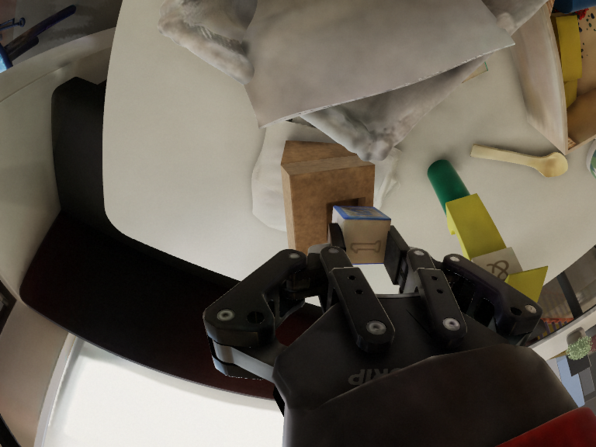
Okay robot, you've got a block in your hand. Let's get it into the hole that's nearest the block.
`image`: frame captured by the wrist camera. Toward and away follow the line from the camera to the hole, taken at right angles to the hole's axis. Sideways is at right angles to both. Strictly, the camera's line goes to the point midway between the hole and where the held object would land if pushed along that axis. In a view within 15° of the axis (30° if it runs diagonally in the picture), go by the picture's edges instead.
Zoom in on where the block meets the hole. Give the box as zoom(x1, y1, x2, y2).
zoom(310, 180, 420, 290)
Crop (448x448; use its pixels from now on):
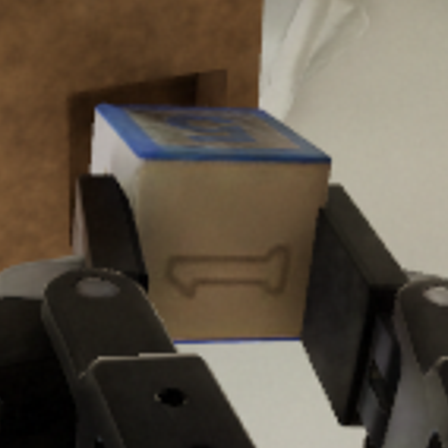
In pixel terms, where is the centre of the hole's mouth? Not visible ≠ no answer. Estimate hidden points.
(148, 159)
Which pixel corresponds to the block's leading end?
(172, 190)
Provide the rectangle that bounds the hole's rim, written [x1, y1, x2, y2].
[67, 67, 227, 248]
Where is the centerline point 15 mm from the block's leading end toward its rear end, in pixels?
(198, 219)
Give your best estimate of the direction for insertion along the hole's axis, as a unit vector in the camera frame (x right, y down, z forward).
[-0.26, -0.44, 0.86]
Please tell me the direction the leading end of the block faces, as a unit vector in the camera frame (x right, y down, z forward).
[-0.09, -0.30, 0.95]
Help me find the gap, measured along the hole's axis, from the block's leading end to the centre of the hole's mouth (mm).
14.8
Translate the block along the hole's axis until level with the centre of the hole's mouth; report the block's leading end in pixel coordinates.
(138, 153)
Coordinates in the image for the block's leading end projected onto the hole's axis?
(183, 195)
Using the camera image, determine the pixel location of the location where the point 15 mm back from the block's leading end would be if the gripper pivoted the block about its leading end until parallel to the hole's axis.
(211, 232)
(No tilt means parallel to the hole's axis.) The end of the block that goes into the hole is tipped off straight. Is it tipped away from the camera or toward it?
away
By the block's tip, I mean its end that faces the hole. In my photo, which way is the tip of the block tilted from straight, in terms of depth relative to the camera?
Away from the camera
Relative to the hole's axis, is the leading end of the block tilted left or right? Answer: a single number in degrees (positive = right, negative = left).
1
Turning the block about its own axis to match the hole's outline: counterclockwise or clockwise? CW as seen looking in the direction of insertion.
Counterclockwise
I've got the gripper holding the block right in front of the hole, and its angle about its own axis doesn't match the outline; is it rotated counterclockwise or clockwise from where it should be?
It's rotated 8° clockwise from where it should be.
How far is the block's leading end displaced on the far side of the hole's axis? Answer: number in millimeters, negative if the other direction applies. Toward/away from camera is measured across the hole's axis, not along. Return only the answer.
-2.4
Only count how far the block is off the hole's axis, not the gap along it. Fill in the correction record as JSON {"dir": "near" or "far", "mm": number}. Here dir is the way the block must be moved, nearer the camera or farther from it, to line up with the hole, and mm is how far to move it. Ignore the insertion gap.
{"dir": "far", "mm": 2.4}
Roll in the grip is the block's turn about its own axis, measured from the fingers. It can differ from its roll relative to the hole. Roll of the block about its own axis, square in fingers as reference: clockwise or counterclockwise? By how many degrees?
1 degree clockwise
